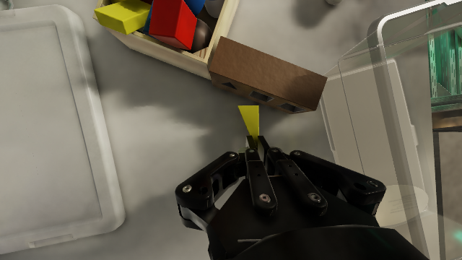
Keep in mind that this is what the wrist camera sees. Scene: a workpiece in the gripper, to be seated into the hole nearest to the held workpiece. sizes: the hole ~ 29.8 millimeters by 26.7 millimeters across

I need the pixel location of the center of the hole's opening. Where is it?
(260, 96)

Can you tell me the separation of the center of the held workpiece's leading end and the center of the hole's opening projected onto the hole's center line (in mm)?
20.7 mm

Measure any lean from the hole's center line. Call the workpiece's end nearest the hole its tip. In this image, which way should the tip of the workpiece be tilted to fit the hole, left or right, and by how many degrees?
Right, 19 degrees

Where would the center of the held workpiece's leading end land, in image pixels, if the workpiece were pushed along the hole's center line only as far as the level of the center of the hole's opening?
(253, 92)

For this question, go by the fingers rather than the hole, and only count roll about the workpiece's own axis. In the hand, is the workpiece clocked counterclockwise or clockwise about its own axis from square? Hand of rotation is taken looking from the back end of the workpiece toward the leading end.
counterclockwise

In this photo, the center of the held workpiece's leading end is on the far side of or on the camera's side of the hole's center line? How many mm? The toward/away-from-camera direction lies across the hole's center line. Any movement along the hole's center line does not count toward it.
Can't tell exactly from this view: probably between 16.0 mm to the camera's side and 5.0 mm to the far side. A closer look or another angle would help.

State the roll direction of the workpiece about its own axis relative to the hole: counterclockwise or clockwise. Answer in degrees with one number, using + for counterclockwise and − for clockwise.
12

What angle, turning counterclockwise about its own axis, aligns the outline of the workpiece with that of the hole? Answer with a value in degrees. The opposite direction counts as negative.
-12

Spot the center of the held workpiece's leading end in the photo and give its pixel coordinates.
(248, 107)

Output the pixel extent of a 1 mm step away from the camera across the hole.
0.2

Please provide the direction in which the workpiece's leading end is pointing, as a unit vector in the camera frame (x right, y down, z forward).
[0.00, -1.00, 0.00]

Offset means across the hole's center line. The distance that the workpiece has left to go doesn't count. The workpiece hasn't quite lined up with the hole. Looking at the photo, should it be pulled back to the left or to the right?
It should be pulled back to the right.
